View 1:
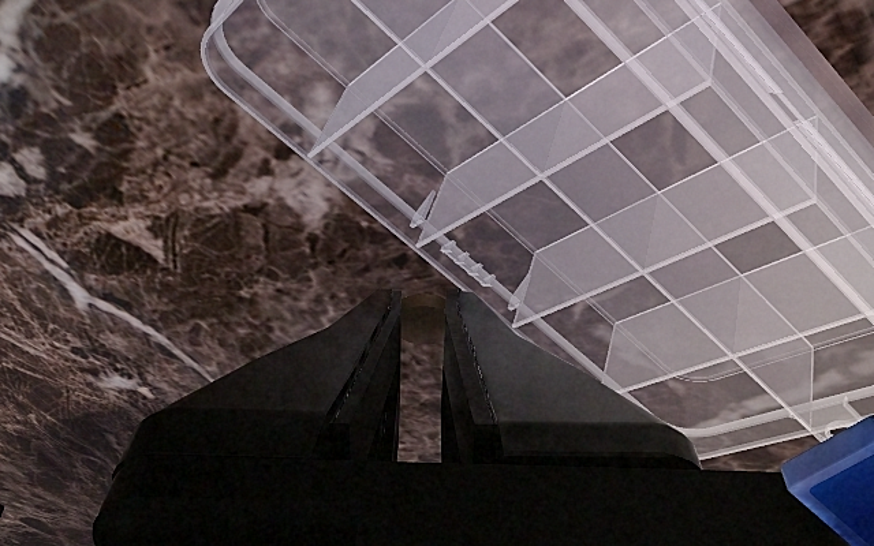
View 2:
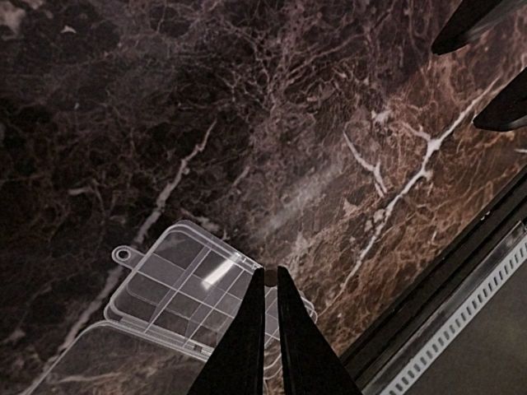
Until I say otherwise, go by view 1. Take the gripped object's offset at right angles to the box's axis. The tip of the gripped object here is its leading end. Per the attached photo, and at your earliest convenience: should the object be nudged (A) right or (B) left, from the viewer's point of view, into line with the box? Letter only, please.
A

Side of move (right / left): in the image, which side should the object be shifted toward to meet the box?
Right

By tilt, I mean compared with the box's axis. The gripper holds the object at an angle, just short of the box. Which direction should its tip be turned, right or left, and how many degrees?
Right, 15 degrees

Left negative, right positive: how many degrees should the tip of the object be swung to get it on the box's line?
15°

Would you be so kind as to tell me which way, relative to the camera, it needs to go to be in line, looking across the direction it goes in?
Toward the camera
